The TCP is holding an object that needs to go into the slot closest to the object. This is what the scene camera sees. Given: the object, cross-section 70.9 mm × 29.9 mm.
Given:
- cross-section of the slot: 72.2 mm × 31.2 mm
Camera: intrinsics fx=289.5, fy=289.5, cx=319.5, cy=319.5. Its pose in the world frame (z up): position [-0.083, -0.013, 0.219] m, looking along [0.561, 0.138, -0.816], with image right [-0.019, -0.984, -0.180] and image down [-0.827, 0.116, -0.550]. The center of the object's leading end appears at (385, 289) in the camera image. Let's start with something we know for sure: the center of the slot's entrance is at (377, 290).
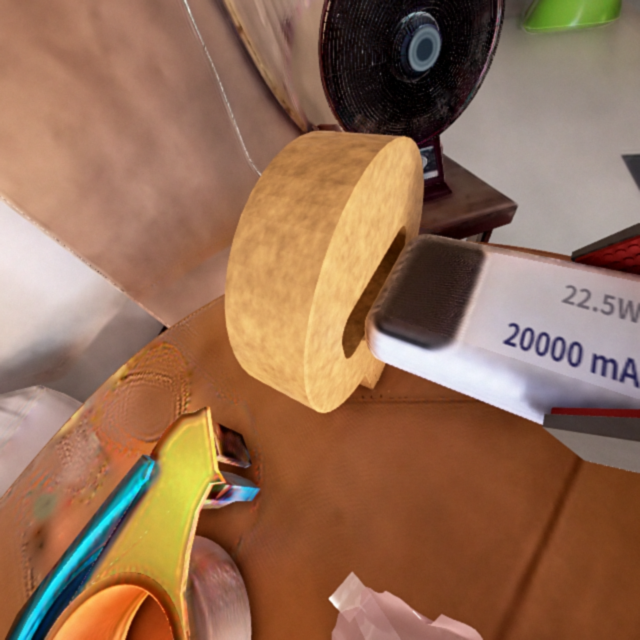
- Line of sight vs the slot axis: 75 degrees
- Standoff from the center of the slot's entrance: 0.8 mm
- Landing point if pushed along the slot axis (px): (384, 288)
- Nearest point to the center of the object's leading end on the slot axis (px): (379, 290)
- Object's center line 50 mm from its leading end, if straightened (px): (492, 320)
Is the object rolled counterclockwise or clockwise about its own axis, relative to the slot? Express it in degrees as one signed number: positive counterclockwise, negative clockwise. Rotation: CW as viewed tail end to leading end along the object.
0
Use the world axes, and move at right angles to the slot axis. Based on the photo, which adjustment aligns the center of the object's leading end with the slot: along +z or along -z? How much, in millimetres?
+z, 7.9 mm
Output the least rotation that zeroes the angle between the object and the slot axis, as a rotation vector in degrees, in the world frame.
[0, 0, -1]
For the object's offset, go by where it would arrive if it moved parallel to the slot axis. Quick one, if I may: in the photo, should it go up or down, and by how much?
Down, 1.7 mm
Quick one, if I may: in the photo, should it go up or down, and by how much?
Down, 1.7 mm
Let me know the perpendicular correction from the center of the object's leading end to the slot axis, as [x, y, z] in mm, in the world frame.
[-6.9, 4.1, 7.9]
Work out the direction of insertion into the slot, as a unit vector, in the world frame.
[0.51, 0.86, 0.00]
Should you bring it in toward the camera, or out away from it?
In toward the camera
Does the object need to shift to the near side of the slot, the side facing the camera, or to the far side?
near
